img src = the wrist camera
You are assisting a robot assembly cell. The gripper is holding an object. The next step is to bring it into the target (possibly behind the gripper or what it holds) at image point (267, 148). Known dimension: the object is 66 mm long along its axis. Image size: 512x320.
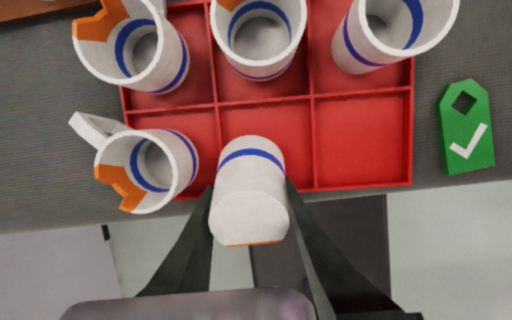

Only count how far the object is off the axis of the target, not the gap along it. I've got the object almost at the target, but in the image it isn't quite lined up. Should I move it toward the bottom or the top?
top
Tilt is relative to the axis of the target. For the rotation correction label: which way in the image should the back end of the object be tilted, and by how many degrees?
Left, 2°
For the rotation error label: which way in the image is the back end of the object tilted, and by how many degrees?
Right, 2°
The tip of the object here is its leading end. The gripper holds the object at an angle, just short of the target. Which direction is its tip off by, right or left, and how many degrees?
Left, 2 degrees
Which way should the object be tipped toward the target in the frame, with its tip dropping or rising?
dropping
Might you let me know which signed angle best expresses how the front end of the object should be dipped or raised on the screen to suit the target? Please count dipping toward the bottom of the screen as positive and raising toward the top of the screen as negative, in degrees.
+19°
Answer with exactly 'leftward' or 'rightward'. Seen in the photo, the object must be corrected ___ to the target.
rightward
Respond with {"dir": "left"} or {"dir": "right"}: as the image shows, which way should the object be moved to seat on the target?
{"dir": "right"}
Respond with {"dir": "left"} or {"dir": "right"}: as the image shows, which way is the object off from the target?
{"dir": "left"}
